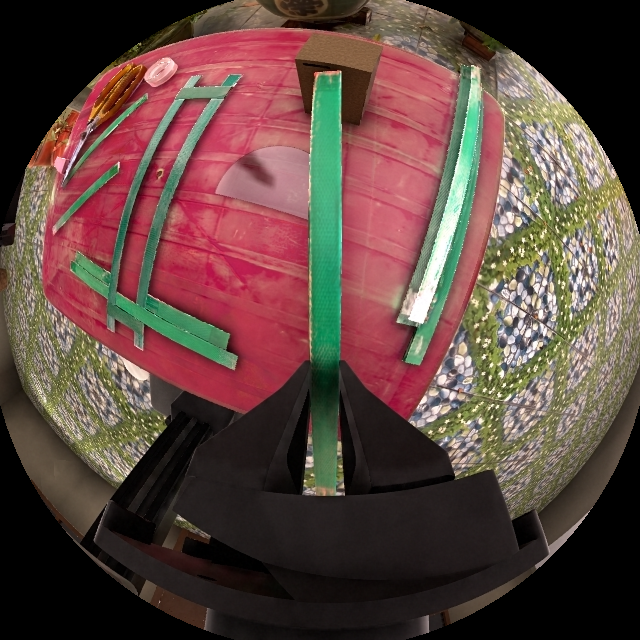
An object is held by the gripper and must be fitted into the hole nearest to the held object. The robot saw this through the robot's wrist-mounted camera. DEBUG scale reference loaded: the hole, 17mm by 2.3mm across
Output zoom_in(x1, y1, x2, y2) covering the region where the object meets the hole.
zoom_in(260, 30, 390, 160)
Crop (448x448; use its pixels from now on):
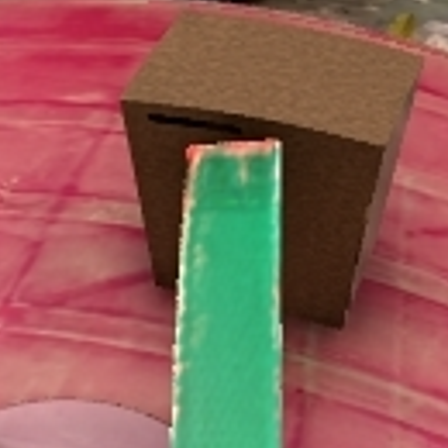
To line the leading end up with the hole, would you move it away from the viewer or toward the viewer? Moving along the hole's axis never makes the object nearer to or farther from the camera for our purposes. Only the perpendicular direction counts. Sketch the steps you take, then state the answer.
Leading end at (233, 144), hole at (194, 123)
Gap along the axis ≈ 4.9 mm
Pushed straight in, it lands at (242, 128)
Its miss has a component of 12.1 px toward the viewer
Scale that way ≈ 3.51 px/mm
Offset = 12.1 / 3.51 = 3.4 mm
So: away
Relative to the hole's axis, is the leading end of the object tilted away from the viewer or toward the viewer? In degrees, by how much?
away, 8°
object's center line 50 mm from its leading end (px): (238, 350)
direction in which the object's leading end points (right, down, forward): [0.00, -0.97, -0.24]
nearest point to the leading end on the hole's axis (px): (185, 138)
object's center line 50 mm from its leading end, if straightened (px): (133, 345)
